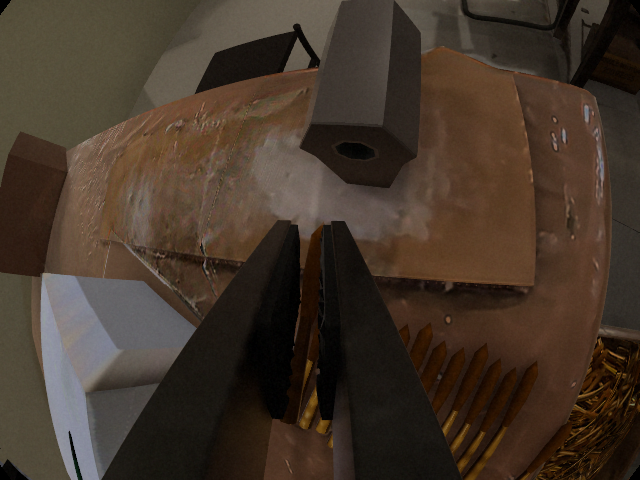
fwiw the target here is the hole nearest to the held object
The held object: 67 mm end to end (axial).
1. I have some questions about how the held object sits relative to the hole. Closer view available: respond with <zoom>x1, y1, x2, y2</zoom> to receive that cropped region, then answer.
<zoom>180, 90, 430, 340</zoom>
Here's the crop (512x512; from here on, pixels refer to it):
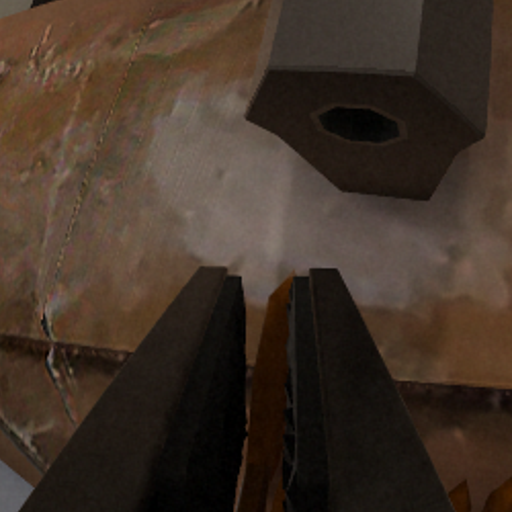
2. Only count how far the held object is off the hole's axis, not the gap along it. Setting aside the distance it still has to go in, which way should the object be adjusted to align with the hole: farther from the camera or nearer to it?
Nearer
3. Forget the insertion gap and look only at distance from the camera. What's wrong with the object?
Too far from the camera.
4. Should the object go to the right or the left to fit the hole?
It should go to the right.
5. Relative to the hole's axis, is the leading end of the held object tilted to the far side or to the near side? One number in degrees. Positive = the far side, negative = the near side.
4
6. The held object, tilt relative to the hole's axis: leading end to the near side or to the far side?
far side
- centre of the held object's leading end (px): (294, 269)
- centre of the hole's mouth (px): (359, 125)
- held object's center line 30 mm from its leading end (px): (259, 463)
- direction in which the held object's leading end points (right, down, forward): [0.17, -0.97, 0.14]
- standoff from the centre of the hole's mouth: 21.6 mm
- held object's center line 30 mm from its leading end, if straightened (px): (258, 460)
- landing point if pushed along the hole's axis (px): (318, 139)
